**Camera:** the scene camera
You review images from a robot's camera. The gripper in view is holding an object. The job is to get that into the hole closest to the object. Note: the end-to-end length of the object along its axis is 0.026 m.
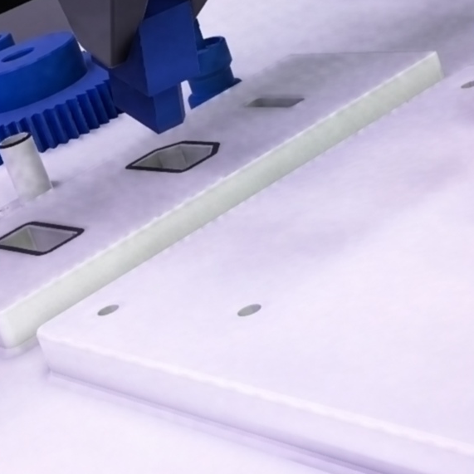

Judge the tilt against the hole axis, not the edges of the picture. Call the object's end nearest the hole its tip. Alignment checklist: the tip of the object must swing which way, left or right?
right

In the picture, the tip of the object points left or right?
left

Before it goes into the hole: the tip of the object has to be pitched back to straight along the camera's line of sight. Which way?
Toward the lens

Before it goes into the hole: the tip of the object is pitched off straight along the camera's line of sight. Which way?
Away from the lens

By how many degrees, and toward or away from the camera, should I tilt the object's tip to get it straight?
16.1 degrees, toward the camera.

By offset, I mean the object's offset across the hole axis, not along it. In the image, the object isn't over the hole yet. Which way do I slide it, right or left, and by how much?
Right, 1.7 mm

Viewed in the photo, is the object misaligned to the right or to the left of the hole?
Left

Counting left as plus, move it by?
-1.7 mm

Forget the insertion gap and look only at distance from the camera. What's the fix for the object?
Move it away from the camera.

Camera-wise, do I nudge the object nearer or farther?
farther
